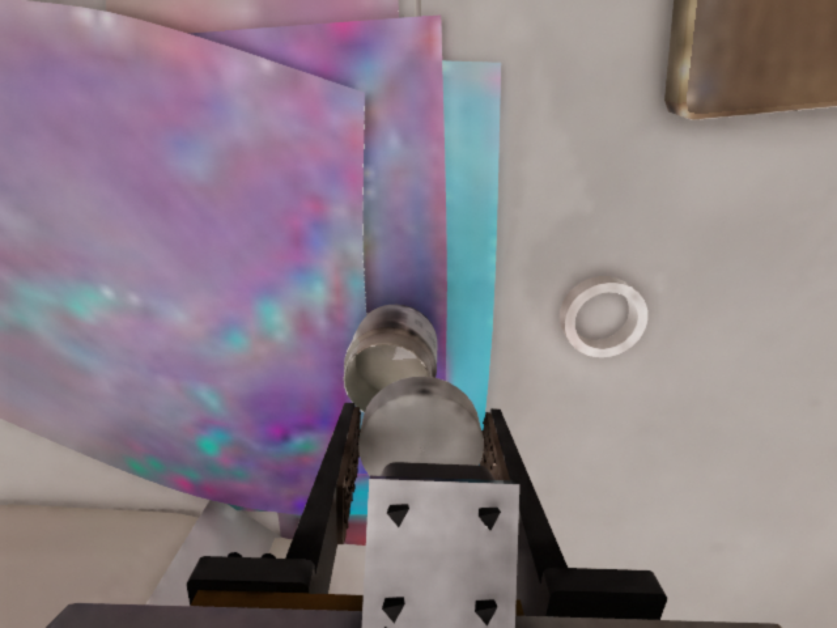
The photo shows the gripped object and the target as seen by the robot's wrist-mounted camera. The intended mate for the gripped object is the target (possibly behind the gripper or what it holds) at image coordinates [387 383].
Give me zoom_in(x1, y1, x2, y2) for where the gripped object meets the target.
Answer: zoom_in(270, 260, 560, 550)
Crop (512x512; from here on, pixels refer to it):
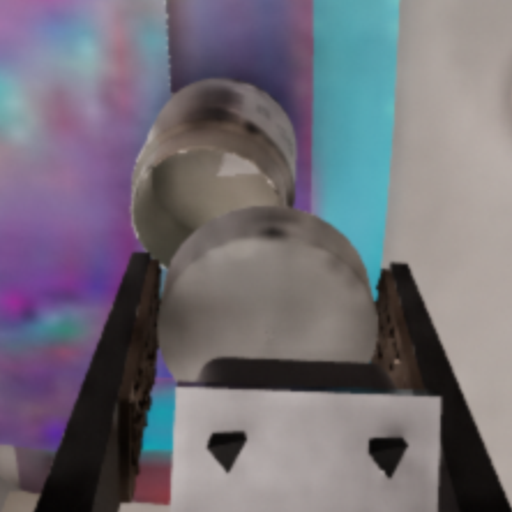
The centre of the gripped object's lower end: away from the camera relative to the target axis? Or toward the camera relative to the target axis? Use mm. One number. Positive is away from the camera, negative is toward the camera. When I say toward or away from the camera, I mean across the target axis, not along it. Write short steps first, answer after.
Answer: Leading end at (266, 295), target at (207, 217)
Gap along the axis ≈ 40.6 mm
Pushed straight on, it lands at (273, 211)
Its miss has a component of 15.5 px toward the camera
Scale that way ≈ 3.04 px/mm
Offset = 15.5 / 3.04 = 5.1 mm
Answer: -5.1
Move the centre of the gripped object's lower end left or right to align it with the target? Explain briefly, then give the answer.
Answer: Leading end at (266, 295), target at (207, 217)
Gap along the axis ≈ 40.6 mm
Pushed straight on, it lands at (273, 211)
Its miss has a component of 64.4 px right
Scale that way ≈ 3.45 px/mm
Offset = 64.4 / 3.45 = 18.7 mm
Answer: left
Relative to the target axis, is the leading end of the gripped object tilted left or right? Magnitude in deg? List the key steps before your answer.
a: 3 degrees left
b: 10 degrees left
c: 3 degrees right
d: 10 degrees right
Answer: Leading end at (266, 295)
10 mm back along its center line: (267, 321)
If it were straight, that would be at (264, 321)
The difference has a component of 2.5 px right
At about 4.36 px/mm, that's 2.5 / 4.36 = 0.6 mm
Its rear end leans asin(0.6 / 10) = 3° that way, so its leading end points left
Answer: a
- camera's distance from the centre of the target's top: 23.4 cm
